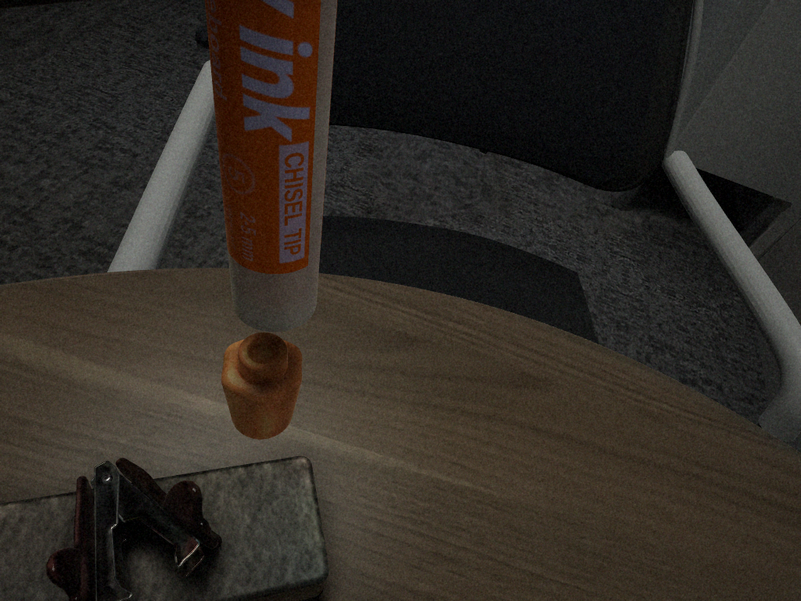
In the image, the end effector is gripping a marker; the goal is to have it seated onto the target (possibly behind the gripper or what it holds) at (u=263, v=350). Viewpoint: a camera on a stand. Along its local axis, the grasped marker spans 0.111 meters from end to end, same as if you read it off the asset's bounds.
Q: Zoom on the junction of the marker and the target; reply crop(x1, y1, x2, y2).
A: crop(150, 120, 450, 420)
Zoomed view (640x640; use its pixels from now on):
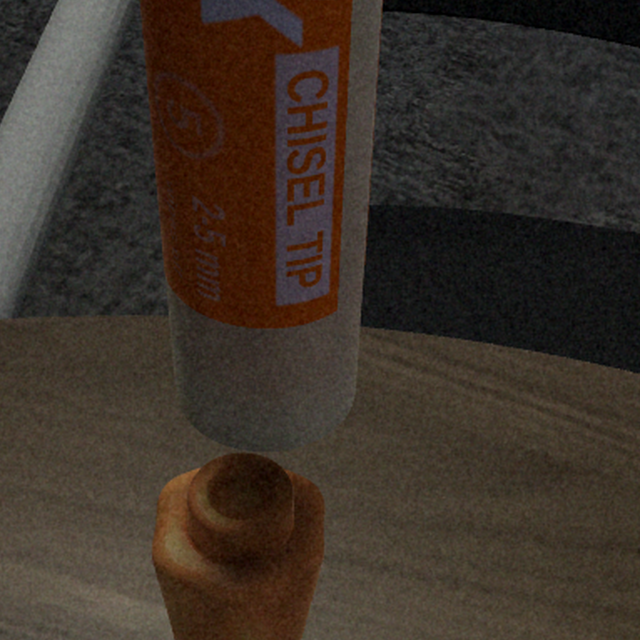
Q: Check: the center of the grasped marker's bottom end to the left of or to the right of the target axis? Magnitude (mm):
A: Right, 2.3 mm
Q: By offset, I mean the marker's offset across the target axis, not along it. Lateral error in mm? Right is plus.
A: 2.3 mm
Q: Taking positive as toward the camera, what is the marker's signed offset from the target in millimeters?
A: -4.9 mm
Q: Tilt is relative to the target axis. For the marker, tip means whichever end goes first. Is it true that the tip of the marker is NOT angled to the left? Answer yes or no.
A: yes
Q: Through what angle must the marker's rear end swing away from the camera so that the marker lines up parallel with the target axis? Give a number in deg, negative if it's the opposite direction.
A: -5
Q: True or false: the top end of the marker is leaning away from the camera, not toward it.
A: True
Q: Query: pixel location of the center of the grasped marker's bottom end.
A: [267, 388]
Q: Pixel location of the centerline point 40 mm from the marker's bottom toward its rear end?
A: [263, 23]
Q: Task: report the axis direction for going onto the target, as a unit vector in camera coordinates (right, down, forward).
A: [-0.20, 0.64, 0.75]
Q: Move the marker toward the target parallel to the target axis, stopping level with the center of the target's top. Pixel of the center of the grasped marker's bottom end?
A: [264, 453]
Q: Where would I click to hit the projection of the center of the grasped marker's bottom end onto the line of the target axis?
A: [242, 426]
